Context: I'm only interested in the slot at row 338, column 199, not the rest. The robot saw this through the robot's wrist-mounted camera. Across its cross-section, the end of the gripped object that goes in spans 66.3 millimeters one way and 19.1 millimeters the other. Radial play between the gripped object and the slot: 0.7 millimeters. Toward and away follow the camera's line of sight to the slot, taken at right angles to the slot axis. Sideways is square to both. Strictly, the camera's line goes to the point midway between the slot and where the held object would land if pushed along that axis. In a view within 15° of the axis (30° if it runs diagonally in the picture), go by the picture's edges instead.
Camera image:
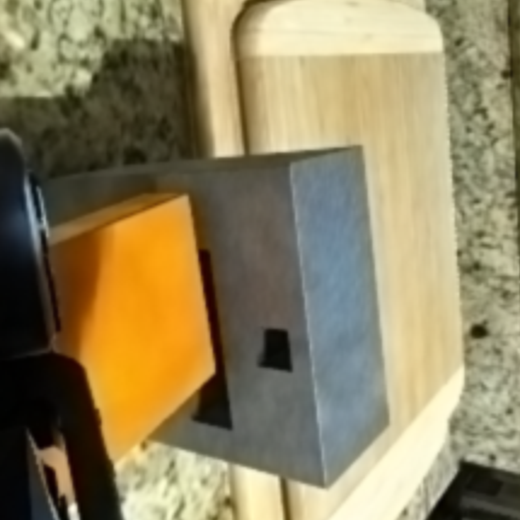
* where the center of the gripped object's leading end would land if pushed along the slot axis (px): [196, 277]
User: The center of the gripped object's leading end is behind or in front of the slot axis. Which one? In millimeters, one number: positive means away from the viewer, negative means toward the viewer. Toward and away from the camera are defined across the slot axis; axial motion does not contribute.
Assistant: -11
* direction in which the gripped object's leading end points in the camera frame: [0.49, -0.25, 0.83]
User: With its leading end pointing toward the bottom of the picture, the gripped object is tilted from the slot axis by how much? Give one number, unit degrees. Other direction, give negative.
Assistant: -7
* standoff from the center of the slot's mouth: 8 mm
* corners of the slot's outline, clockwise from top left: [166, 248], [209, 249], [233, 430], [190, 420]
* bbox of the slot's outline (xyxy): [166, 248, 233, 430]
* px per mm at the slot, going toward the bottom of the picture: 2.8
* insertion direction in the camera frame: [0.61, -0.18, 0.77]
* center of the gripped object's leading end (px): [181, 283]
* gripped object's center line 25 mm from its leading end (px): [138, 310]
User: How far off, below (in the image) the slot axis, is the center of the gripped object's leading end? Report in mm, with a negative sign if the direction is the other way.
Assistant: -21
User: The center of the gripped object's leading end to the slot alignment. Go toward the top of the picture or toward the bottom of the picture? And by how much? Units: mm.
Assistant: 21 mm down
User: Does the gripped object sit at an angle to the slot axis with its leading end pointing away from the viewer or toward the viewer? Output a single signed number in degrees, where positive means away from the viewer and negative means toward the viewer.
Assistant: 5
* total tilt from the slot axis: 9 degrees
